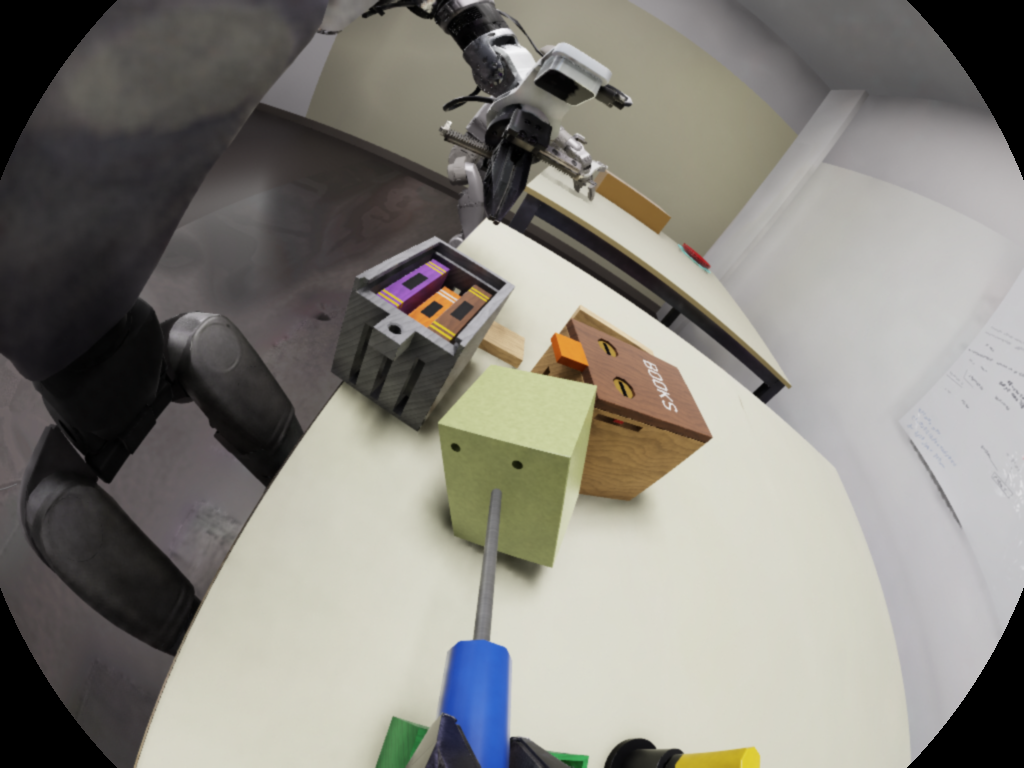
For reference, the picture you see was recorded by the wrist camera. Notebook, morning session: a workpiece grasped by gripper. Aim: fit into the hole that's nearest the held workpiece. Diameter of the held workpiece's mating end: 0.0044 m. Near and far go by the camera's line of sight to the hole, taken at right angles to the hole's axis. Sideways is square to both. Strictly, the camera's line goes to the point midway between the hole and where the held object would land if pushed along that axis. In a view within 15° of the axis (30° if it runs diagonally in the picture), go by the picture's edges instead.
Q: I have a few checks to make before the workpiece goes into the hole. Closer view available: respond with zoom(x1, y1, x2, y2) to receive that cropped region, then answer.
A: zoom(440, 430, 550, 540)
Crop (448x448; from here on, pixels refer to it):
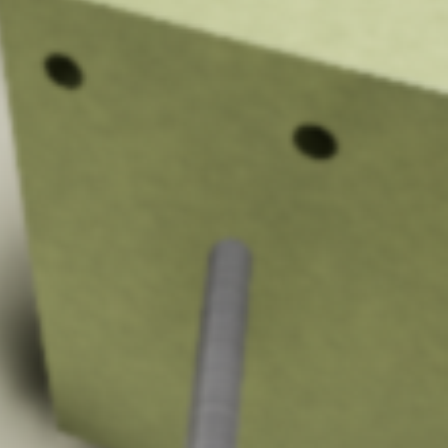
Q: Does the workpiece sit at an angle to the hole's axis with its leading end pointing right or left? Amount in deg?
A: Left, 13°
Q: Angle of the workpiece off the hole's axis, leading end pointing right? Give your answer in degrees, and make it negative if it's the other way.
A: -13
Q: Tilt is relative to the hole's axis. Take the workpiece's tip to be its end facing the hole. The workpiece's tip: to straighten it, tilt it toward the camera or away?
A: Toward, by 20°.
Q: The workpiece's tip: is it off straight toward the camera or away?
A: Away, by 20°.
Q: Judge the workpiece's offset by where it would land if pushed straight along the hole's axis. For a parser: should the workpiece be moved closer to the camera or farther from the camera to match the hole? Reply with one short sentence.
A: It should be moved closer to the camera.
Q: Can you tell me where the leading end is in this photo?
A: (231, 247)
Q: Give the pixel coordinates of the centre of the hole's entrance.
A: (315, 142)
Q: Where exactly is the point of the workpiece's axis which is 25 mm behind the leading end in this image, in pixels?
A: (215, 403)
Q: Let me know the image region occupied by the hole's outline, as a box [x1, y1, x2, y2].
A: [293, 124, 337, 160]
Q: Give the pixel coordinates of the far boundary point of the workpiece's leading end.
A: (224, 263)
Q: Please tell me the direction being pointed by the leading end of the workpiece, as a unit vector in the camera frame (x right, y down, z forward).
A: [0.02, -0.30, 0.95]
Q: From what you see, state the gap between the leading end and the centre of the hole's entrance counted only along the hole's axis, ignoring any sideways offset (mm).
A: 16 mm
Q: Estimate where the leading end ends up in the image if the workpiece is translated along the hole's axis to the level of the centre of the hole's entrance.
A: (288, 148)
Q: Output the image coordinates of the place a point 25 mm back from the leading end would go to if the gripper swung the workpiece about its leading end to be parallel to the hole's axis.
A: (124, 431)
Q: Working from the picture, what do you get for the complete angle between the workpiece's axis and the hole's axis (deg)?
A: 24°
